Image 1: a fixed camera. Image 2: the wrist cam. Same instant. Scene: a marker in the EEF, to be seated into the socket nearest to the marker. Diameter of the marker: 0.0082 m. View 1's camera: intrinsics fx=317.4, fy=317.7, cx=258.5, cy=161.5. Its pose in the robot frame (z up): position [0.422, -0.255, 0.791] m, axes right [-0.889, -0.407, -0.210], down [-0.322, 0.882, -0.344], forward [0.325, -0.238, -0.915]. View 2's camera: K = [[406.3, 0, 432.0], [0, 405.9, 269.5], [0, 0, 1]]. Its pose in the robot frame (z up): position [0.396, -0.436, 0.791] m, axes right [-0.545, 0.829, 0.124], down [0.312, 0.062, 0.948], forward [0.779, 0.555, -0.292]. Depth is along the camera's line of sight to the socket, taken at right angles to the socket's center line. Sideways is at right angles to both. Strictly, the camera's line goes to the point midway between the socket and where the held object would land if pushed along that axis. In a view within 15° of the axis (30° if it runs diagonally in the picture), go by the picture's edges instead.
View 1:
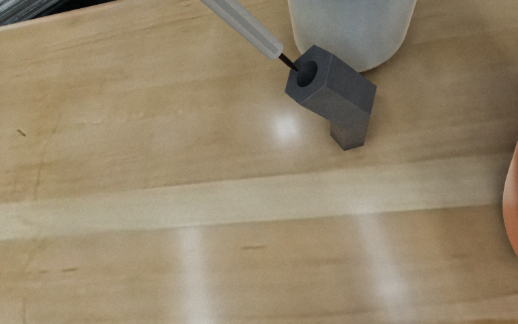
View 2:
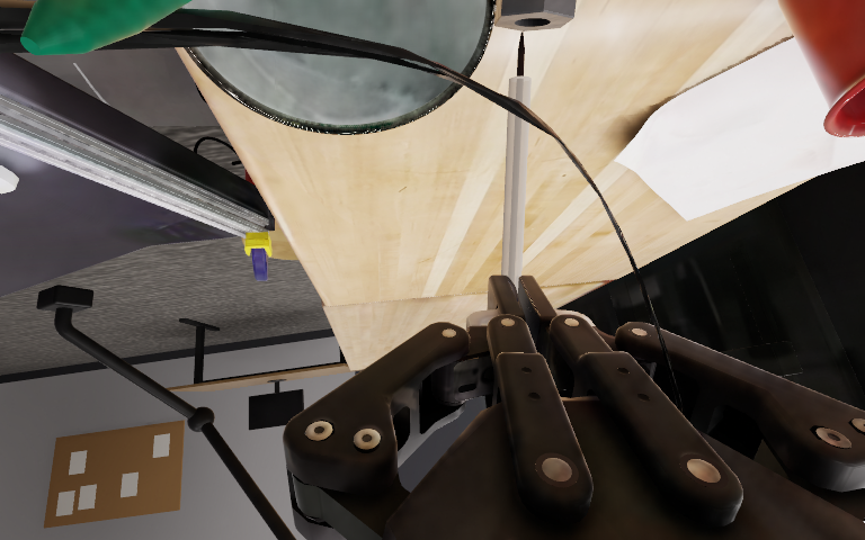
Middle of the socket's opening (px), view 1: (306, 73)
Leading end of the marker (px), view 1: (297, 70)
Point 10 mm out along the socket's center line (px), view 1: (290, 64)
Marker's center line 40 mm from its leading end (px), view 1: (235, 14)
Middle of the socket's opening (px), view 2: (532, 22)
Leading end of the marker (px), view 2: (522, 32)
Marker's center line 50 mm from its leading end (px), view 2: (515, 173)
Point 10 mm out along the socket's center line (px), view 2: (529, 54)
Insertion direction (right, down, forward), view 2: [0.02, -0.94, -0.33]
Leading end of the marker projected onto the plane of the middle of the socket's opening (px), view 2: (522, 24)
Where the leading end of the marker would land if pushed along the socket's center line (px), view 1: (301, 73)
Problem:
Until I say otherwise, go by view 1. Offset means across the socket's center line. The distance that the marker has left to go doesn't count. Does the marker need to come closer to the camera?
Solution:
Yes.
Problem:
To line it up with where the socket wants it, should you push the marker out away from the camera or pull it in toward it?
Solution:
Pull in
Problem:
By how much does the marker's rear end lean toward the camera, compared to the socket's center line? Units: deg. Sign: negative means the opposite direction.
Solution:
5
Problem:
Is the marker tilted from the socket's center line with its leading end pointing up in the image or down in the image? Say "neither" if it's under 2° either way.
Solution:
Down
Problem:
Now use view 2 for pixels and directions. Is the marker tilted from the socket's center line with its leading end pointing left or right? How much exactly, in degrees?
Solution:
Left, 3°
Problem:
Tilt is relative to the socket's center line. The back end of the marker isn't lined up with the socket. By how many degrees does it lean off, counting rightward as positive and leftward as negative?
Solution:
+3°
